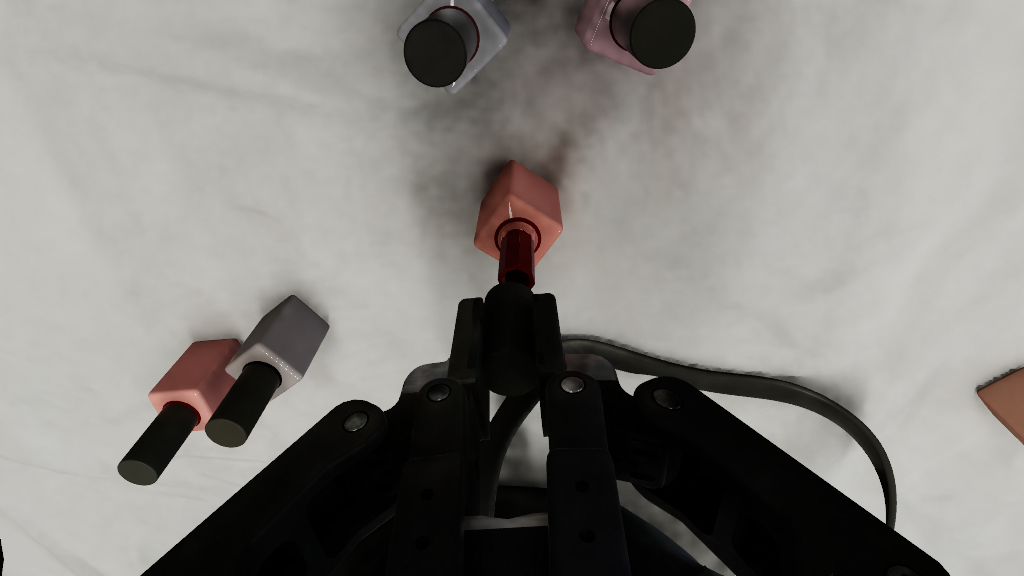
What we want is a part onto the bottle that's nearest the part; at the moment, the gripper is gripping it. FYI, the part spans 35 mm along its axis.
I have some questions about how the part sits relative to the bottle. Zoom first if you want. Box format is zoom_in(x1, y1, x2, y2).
zoom_in(380, 200, 580, 400)
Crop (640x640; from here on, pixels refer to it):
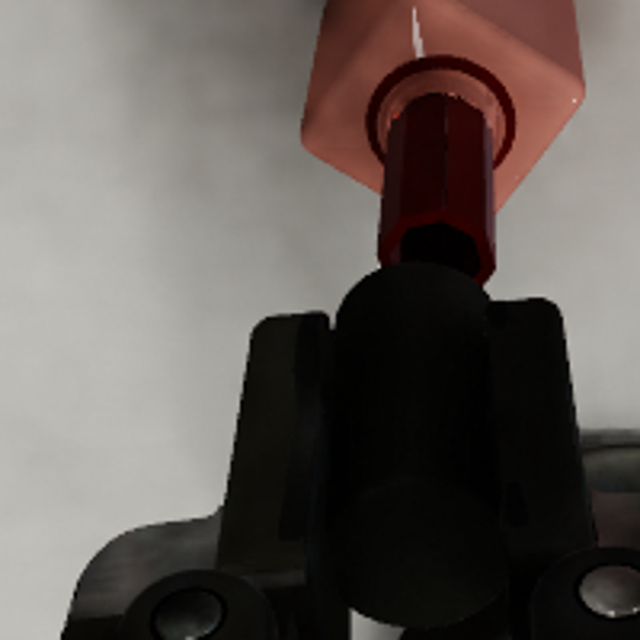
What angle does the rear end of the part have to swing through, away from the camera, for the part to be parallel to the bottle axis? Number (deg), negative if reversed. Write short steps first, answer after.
Leading end at (417, 330)
30 mm back along its center line: (416, 521)
If it were straight, that would be at (407, 520)
The difference has a component of 0.6 px further from the camera
At about 8.99 px/mm, that's 0.6 / 8.99 = 0.1 mm
Its rear end leans asin(0.1 / 30) = 0° that way
So: 0
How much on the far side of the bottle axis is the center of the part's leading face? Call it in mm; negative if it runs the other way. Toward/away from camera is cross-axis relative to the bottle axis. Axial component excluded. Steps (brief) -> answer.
Leading end at (417, 330), bottle at (436, 261)
Gap along the axis ≈ 10.2 mm
Pushed straight on, it lands at (419, 278)
Its miss has a component of 18.1 px further from the camera
Scale that way ≈ 8.06 px/mm
Offset = 18.1 / 8.06 = 2.2 mm
So: +2.2
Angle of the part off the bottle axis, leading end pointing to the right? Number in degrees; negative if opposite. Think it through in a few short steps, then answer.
Leading end at (417, 330)
30 mm back along its center line: (416, 521)
If it were straight, that would be at (407, 520)
The difference has a component of 8.4 px to the right
At about 11.55 px/mm, that's 8.4 / 11.55 = 0.7 mm
Its rear end leans asin(0.7 / 30) = 1° that way, so its leading end points to the left
So: -1
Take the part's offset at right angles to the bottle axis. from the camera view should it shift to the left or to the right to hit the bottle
to the right
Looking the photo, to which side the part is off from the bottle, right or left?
Left
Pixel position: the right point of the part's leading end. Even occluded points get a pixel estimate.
(500, 333)
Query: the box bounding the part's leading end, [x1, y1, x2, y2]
[334, 259, 500, 398]
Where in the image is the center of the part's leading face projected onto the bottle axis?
(434, 312)
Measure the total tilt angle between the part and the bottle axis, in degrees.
1 degree
